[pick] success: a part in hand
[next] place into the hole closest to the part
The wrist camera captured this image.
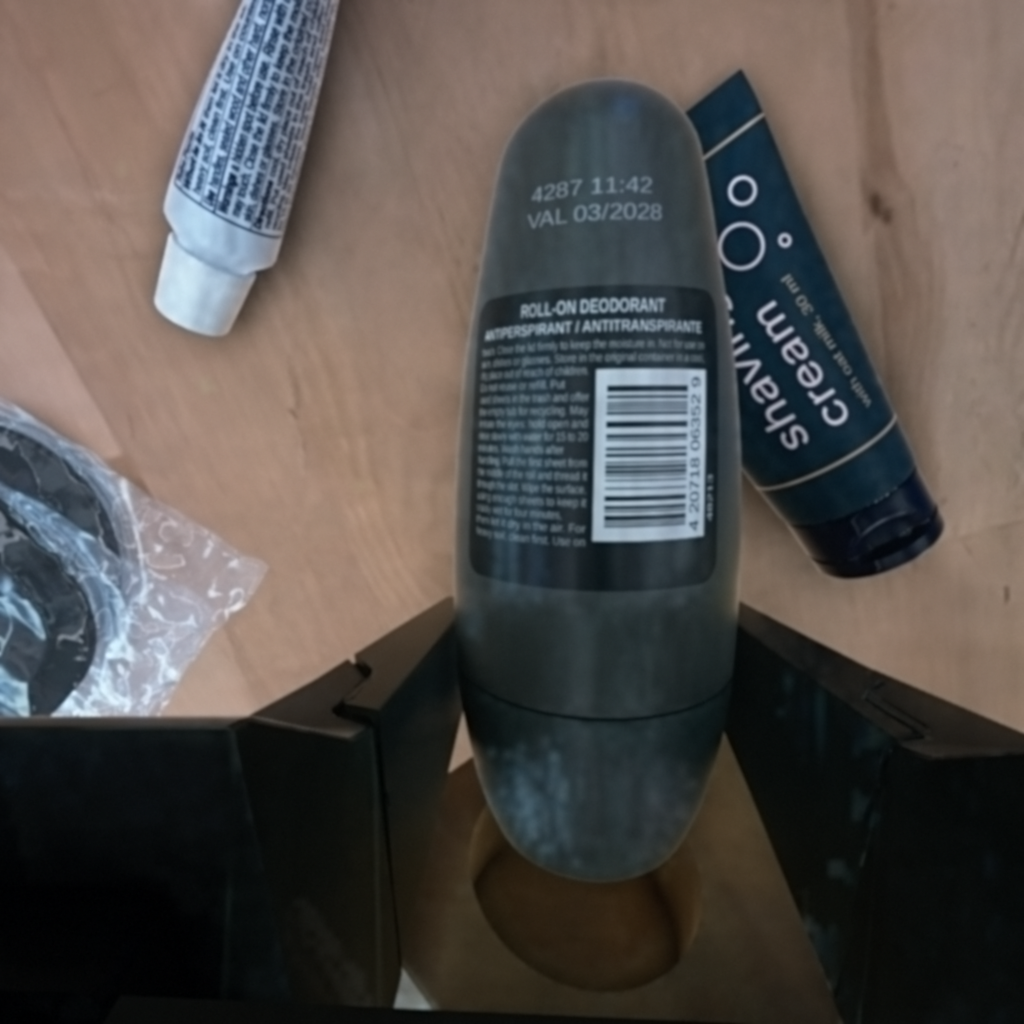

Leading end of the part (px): [588, 815]
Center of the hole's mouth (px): [584, 858]
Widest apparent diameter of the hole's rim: 248 px
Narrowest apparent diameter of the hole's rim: 207 px
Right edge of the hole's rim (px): [702, 896]
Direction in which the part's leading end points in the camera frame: [0.01, 0.99, 0.16]
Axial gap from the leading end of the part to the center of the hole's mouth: 15.3 mm
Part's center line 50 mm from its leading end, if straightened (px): [636, 562]
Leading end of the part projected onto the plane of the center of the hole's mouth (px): [577, 873]

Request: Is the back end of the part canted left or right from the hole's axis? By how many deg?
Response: Left, 9°

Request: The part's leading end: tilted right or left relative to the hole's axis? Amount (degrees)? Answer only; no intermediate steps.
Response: Right, 9°

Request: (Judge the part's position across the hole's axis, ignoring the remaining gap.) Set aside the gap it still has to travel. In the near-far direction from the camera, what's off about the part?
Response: It's too near the camera.

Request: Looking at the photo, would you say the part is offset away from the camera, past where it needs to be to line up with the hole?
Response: No

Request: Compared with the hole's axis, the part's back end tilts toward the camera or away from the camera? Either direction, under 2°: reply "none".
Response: Away

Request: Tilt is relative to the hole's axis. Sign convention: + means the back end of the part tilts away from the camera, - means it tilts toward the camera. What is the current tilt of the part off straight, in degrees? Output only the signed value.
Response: +12
